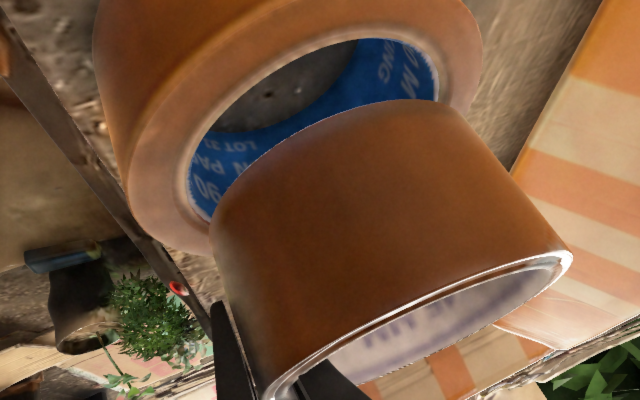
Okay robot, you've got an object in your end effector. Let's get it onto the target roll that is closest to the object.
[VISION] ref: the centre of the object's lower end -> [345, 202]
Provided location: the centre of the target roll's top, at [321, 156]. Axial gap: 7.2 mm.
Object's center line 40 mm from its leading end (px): [401, 318]
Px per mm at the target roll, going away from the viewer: 1.9
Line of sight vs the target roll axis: 57 degrees
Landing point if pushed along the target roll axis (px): [335, 185]

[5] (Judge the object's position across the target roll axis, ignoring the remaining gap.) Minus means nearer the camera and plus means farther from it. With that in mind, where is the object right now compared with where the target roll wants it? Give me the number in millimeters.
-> +19.6 mm

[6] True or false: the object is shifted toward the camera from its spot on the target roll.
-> False

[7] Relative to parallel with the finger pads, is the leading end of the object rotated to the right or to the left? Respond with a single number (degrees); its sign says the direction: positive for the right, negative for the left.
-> 4

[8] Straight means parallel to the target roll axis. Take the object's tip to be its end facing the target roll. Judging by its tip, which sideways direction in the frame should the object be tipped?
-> Left

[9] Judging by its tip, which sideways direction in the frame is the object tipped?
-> Right
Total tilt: 3 degrees
